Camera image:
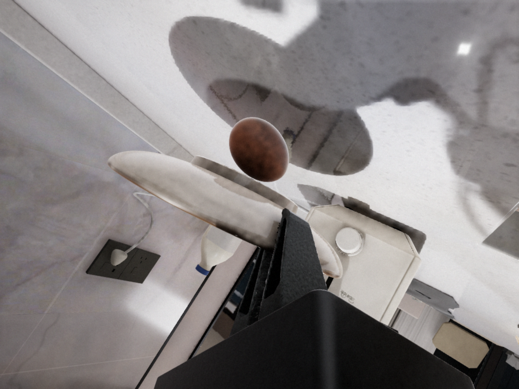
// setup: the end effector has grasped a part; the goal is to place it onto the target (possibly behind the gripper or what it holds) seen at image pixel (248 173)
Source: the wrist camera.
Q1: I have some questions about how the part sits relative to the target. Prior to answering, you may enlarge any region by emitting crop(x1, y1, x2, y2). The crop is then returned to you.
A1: crop(160, 80, 330, 250)
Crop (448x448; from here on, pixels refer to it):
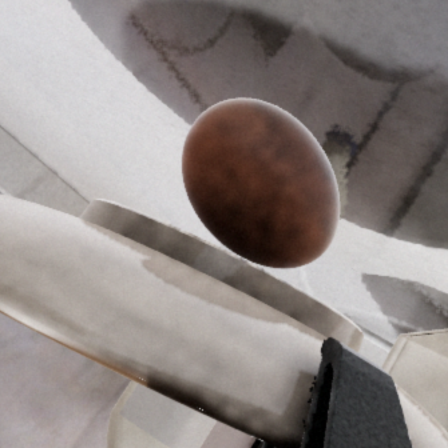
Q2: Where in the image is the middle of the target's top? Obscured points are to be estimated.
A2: (232, 244)
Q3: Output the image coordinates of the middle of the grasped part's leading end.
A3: (231, 269)
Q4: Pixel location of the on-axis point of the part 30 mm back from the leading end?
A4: (185, 360)
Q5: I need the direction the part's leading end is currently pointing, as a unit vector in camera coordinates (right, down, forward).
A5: [0.45, -0.89, 0.07]
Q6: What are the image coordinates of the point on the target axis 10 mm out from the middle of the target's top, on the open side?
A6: (214, 272)
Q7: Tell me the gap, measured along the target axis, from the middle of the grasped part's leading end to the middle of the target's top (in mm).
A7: 7 mm
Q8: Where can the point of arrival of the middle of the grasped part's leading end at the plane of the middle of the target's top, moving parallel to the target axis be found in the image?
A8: (244, 249)
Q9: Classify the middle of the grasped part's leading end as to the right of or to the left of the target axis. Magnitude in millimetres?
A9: right, 4 mm
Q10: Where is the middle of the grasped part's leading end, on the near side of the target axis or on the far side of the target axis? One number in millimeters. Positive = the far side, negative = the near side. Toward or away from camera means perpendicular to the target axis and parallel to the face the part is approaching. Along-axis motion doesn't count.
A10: -5
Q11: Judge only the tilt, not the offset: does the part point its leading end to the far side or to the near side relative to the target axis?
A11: near side
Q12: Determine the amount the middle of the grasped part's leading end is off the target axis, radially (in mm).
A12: 6 mm
